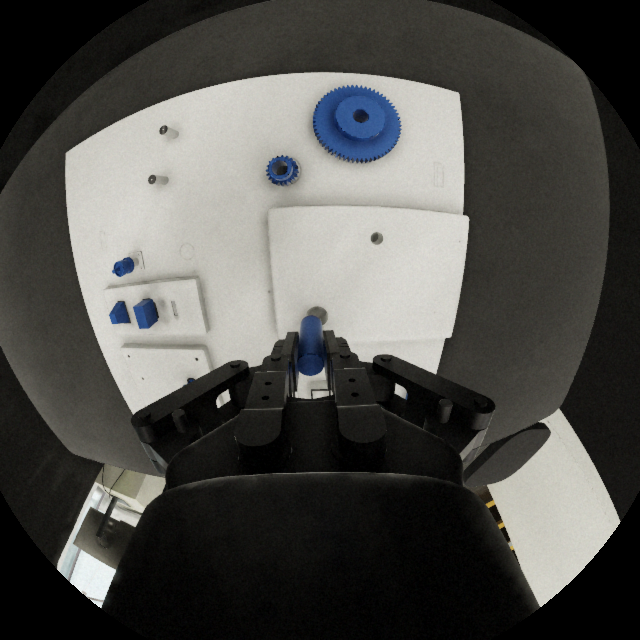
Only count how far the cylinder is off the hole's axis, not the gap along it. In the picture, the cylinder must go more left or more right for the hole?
More right
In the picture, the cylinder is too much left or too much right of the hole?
Too much left
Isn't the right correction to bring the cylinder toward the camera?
Yes
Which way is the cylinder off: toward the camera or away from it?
Away from the camera, 3 mm.
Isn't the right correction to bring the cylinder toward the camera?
Yes
